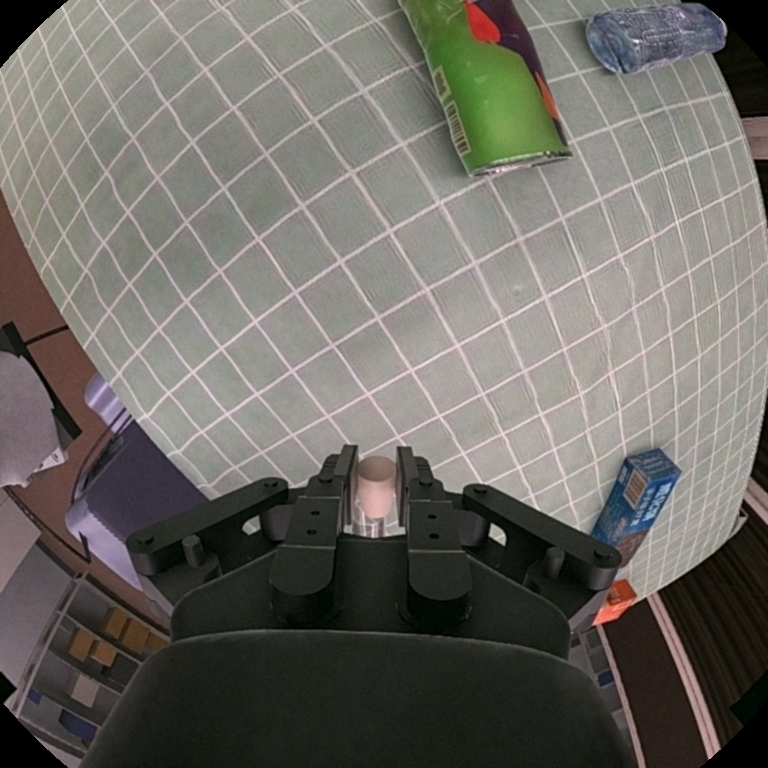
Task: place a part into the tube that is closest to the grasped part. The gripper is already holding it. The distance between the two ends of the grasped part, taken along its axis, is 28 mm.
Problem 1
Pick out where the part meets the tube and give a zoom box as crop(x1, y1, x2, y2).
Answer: crop(310, 440, 420, 550)
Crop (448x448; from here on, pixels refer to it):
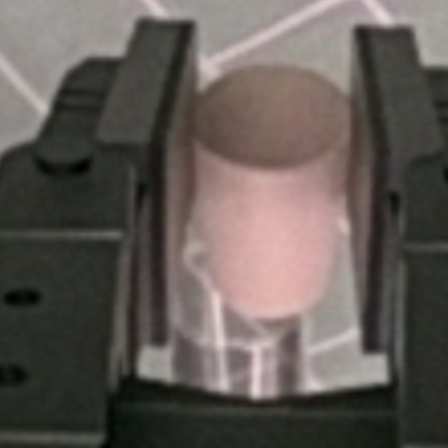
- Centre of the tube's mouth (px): [236, 287]
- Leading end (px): [269, 274]
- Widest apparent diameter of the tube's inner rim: 133 px
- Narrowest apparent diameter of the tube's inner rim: 98 px
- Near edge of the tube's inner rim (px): [236, 338]
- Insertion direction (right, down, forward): [-0.01, 0.89, 0.47]
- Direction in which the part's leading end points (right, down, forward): [-0.03, 0.88, 0.47]
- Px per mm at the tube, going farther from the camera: 5.7
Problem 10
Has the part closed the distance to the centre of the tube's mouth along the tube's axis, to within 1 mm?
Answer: No
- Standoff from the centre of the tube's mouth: 4.5 mm
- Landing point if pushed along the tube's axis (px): [269, 297]
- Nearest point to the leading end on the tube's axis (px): [235, 264]
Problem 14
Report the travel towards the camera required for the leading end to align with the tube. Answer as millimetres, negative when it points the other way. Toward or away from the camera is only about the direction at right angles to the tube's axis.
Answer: -1.8
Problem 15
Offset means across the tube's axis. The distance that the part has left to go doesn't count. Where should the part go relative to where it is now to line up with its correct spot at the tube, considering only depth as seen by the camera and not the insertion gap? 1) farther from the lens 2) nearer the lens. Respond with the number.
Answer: 1
